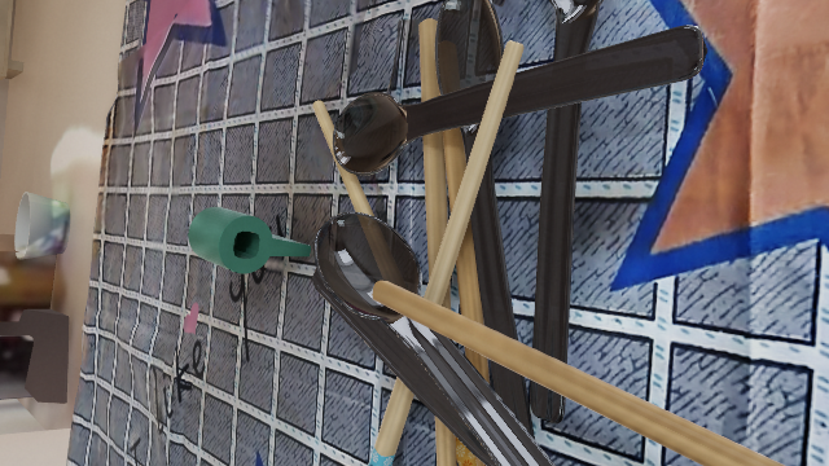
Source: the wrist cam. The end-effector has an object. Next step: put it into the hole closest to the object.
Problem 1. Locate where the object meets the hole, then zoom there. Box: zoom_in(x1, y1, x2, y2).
zoom_in(180, 186, 460, 466)
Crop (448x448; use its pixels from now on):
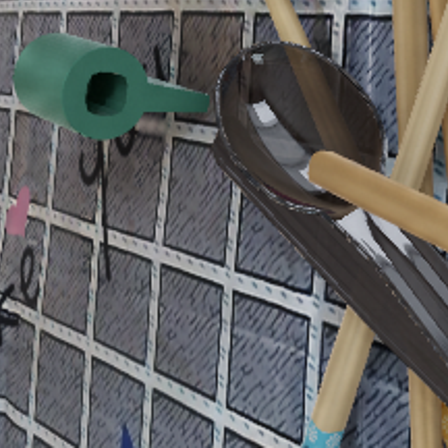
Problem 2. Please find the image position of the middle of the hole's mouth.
(106, 93)
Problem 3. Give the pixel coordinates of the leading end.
(320, 166)
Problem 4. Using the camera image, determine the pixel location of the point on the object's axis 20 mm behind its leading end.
(373, 192)
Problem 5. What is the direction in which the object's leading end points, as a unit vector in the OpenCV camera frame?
[-0.57, -0.20, 0.80]
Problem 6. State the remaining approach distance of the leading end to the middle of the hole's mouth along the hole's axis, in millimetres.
110 mm
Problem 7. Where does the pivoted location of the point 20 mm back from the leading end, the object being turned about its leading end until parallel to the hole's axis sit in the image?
(377, 186)
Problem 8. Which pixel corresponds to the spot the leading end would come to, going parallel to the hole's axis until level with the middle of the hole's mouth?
(99, 89)
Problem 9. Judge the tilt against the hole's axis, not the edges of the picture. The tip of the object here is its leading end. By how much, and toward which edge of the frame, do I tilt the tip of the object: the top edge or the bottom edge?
4° toward the bottom edge
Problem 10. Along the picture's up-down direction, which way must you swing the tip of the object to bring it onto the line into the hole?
Downward
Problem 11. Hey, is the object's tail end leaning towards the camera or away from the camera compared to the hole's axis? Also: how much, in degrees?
1° towards
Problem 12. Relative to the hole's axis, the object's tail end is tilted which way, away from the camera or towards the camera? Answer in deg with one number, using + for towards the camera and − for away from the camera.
1
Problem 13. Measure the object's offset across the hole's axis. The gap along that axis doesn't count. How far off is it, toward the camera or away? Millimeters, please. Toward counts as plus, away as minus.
+3 mm
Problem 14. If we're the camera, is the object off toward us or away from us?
toward us
